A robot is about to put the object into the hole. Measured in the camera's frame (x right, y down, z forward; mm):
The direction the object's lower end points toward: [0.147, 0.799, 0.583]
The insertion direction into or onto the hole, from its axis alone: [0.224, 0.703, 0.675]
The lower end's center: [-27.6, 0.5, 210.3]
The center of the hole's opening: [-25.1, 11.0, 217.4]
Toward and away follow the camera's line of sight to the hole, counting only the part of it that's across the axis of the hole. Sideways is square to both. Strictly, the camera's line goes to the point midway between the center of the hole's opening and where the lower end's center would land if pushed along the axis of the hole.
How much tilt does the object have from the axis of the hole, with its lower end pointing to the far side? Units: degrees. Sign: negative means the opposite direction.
-5
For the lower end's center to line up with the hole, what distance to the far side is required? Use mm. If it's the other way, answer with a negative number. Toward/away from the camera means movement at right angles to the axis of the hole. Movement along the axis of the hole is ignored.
-1.8
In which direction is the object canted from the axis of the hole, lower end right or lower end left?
left
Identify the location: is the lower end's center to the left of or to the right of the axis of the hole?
right
